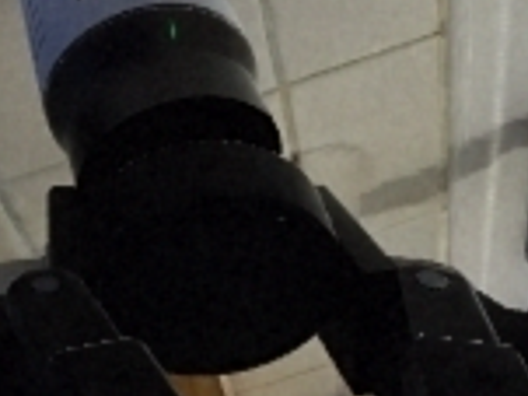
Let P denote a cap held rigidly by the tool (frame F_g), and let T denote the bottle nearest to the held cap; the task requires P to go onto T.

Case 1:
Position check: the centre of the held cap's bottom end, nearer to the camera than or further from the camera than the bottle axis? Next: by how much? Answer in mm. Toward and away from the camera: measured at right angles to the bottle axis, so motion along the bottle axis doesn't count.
5 mm further
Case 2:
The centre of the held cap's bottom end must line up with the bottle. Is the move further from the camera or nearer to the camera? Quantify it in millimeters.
5 mm nearer
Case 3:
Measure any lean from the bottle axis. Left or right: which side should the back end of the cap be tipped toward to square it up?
Right
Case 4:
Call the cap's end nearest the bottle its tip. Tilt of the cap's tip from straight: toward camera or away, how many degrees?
Away, 10.6°
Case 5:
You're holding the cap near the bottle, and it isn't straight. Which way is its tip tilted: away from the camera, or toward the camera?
away
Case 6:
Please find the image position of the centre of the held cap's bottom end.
(200, 234)
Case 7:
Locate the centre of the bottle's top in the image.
(180, 172)
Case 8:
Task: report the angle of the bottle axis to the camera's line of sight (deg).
52.1
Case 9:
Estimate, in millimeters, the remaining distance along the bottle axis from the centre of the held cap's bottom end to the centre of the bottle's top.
11 mm
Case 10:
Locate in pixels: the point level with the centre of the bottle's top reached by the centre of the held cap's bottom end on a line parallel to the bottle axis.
(184, 189)
